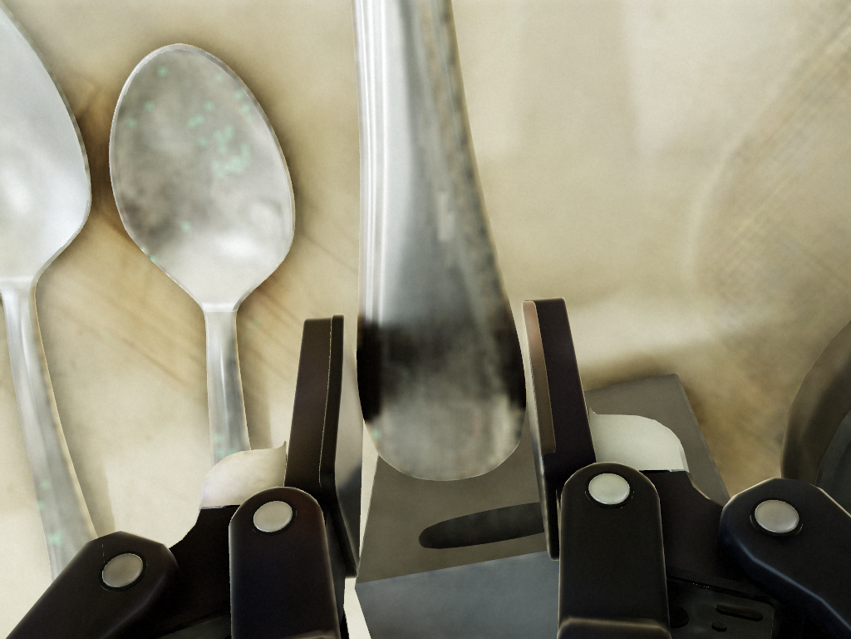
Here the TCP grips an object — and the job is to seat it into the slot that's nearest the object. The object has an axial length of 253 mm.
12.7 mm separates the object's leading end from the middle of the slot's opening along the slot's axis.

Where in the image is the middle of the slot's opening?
[503, 523]

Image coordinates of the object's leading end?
[450, 477]

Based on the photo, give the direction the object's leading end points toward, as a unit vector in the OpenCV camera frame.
[0.09, 0.89, 0.44]

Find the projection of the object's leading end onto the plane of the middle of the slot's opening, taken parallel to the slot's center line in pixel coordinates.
[466, 537]

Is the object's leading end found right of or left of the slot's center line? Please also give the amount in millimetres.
7.0 mm left

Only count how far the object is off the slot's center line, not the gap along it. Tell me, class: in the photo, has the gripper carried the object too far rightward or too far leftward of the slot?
It has carried it too far leftward.

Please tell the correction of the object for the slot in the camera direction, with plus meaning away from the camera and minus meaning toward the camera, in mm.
+1.3 mm

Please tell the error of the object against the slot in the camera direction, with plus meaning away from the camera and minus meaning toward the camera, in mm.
-1.3 mm

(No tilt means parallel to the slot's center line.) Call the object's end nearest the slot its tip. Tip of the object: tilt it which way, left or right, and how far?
8° to the right

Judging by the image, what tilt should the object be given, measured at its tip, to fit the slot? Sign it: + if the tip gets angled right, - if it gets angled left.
8°

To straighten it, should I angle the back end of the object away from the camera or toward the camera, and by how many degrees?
Away from the camera, 5 degrees

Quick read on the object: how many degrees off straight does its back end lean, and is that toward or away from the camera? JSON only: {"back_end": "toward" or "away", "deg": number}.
{"back_end": "toward", "deg": 5}
